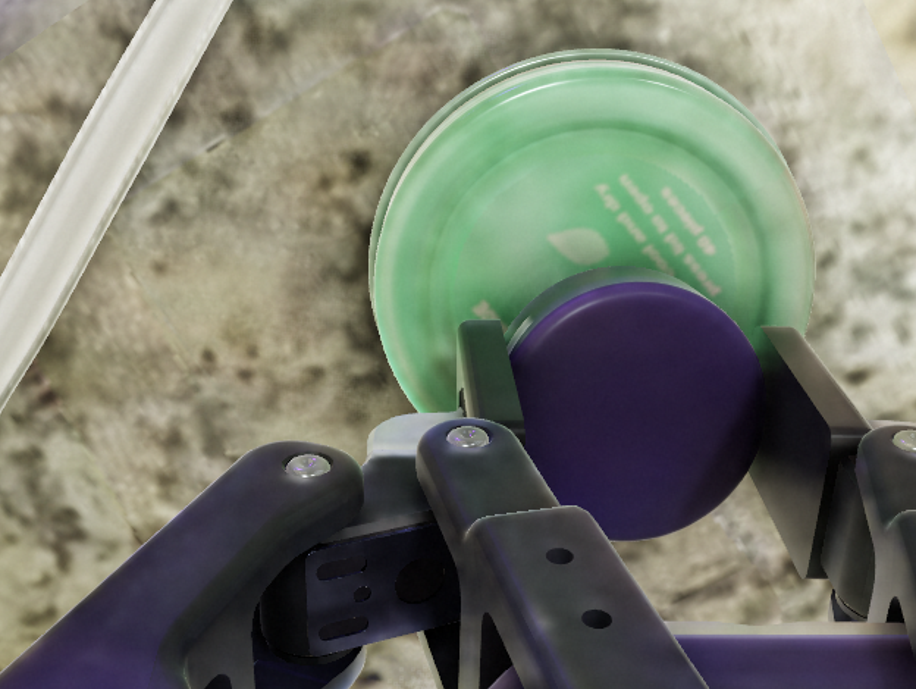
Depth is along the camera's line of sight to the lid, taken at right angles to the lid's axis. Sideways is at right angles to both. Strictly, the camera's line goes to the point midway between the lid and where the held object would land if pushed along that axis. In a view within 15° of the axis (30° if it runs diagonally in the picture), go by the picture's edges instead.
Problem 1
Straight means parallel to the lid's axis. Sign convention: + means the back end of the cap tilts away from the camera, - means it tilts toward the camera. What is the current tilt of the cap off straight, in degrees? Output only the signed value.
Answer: -4
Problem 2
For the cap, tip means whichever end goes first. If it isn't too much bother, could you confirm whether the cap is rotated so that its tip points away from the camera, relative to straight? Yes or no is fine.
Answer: Yes
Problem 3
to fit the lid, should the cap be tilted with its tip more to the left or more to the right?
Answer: right
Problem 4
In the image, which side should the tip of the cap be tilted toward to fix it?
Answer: Right
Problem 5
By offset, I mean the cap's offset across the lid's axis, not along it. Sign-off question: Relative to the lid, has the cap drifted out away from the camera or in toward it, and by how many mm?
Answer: Out away from the camera, 15 mm
